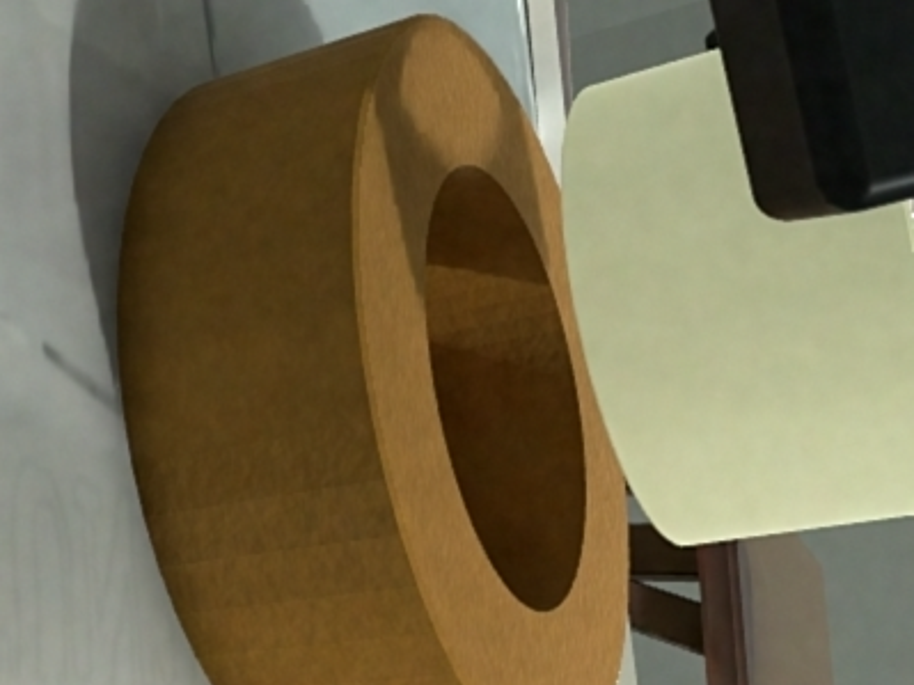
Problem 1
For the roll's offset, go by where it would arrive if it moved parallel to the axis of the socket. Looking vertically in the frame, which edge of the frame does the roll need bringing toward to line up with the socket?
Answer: The bottom edge
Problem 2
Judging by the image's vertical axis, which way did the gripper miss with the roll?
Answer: Up
